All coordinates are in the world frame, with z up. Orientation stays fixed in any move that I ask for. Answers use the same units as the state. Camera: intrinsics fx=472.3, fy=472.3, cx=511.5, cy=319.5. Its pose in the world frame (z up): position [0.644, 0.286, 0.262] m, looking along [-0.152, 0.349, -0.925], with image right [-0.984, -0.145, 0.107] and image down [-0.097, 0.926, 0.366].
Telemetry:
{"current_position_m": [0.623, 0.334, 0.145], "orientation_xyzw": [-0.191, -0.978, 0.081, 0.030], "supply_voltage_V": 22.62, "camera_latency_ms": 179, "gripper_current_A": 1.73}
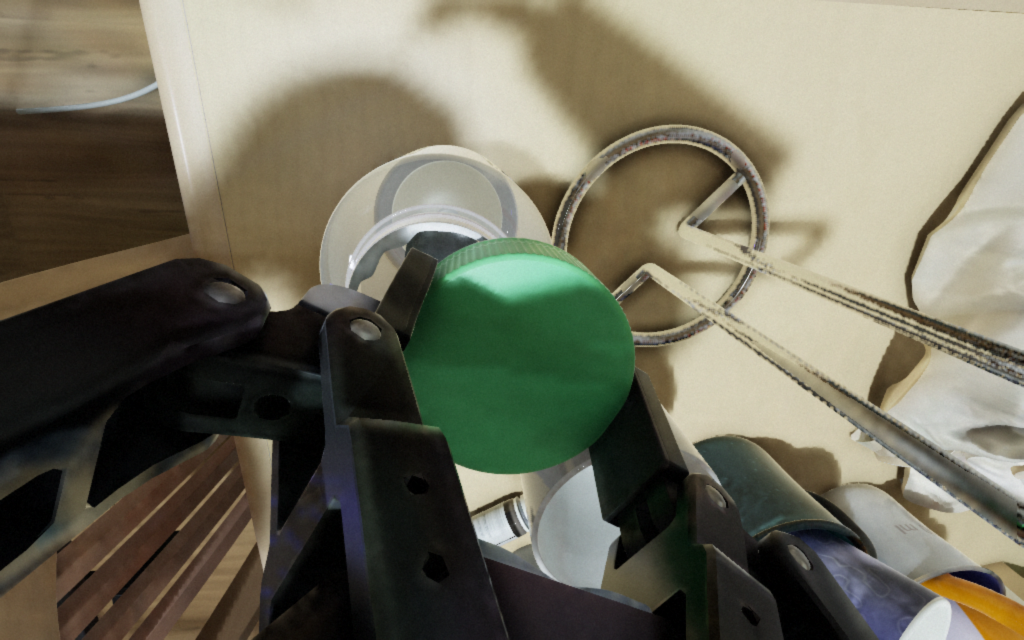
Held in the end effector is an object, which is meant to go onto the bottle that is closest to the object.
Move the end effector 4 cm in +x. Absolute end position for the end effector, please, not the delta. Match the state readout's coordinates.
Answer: [0.663, 0.334, 0.145]

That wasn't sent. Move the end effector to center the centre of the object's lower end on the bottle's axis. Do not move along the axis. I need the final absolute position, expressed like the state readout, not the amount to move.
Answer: [0.643, 0.329, 0.145]
